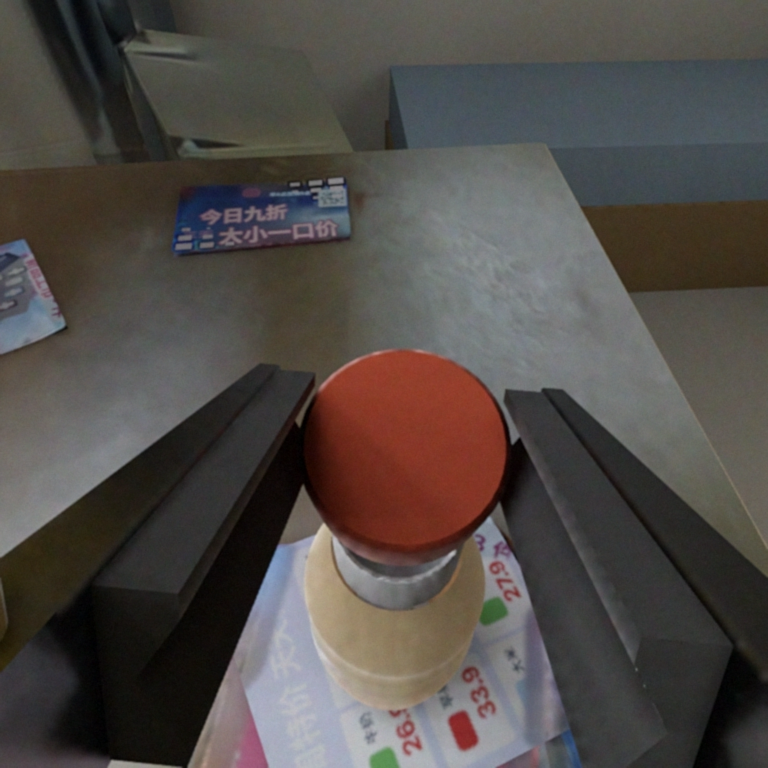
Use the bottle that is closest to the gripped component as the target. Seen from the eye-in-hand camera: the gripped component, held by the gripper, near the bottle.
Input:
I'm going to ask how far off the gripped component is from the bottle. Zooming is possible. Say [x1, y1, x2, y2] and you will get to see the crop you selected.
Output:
[220, 320, 600, 700]
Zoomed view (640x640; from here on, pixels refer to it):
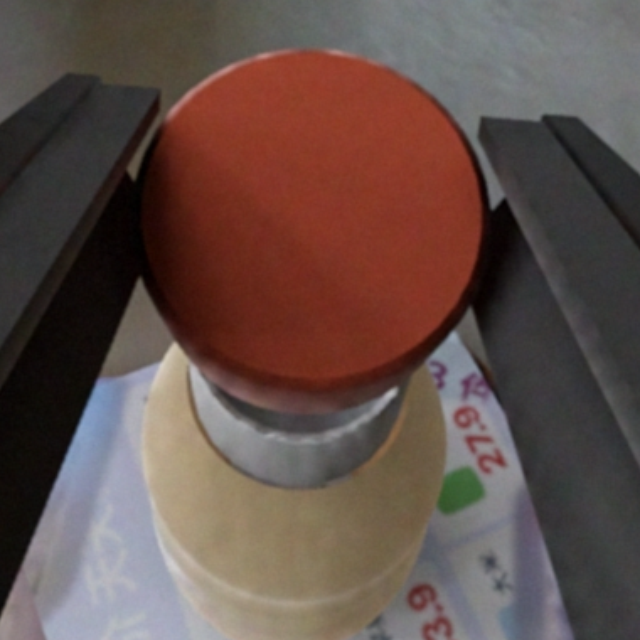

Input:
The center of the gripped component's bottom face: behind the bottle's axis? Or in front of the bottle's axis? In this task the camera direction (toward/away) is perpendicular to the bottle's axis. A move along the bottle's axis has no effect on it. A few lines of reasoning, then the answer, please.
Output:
Bottom at (306, 252), bottle at (301, 330)
Gap along the axis ≈ 27.7 mm
Pushed straight on, it lands at (299, 342)
Its miss has a component of 12.7 px toward the viewer
Scale that way ≈ 6.07 px/mm
Offset = 12.7 / 6.07 = 2.1 mm
Final answer: In front

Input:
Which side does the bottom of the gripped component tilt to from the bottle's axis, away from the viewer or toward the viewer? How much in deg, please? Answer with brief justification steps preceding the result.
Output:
If it were straight, the gripped component would be seen about 30° from end-on
It's seen about 15° from end-on
Its tail end leans 30 - 15 = 15° toward the viewer, so its bottom points away from the viewer
Final answer: 15° away

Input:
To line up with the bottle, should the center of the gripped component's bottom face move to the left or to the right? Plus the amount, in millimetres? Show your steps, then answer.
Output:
Bottom at (306, 252), bottle at (301, 330)
Gap along the axis ≈ 27.7 mm
Pushed straight on, it lands at (299, 342)
Its miss has a component of 1.6 px to the left
Scale that way ≈ 6.48 px/mm
Offset = 1.6 / 6.48 = 0.2 mm
Final answer: 0.2 mm right
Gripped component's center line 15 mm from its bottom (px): (309, 217)
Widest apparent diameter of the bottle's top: 232 px
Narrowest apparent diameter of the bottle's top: 215 px
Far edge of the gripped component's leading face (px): (317, 112)
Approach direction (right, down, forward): [-0.01, 0.63, 0.78]
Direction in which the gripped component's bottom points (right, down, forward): [0.00, 0.42, 0.91]
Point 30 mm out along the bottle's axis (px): (310, 229)
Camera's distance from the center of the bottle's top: 14.3 cm
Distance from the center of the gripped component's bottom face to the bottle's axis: 2.1 mm
